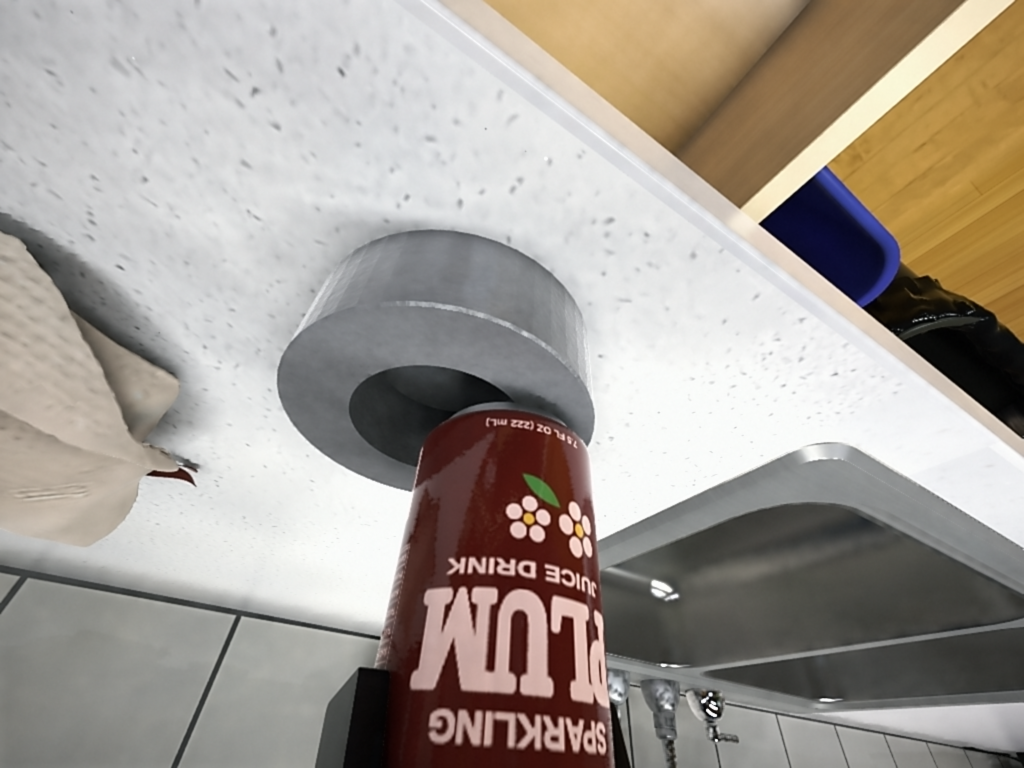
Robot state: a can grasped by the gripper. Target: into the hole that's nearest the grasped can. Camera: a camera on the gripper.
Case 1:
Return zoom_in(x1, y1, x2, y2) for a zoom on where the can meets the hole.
zoom_in(190, 138, 820, 768)
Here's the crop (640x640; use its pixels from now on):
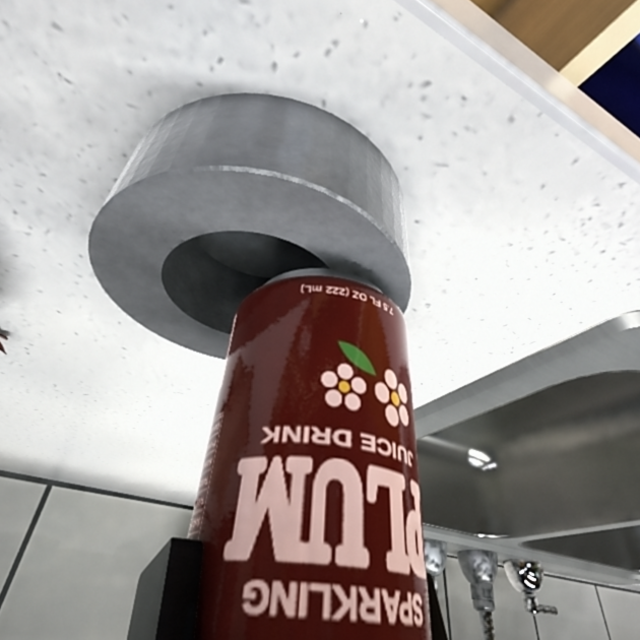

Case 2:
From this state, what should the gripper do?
Move the can 24.6 mm to the left. Then push it straight in.
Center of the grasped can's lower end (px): (322, 307)
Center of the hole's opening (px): (252, 293)
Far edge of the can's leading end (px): (313, 339)
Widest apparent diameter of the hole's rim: 182 px
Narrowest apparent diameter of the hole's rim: 105 px
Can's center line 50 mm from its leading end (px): (311, 460)
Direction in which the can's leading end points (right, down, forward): [0.05, -0.76, 0.64]
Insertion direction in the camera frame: [0.06, -0.74, 0.67]
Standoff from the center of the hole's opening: 1.6 mm
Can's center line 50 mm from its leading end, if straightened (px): (310, 459)
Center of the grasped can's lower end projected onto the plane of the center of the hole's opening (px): (322, 303)
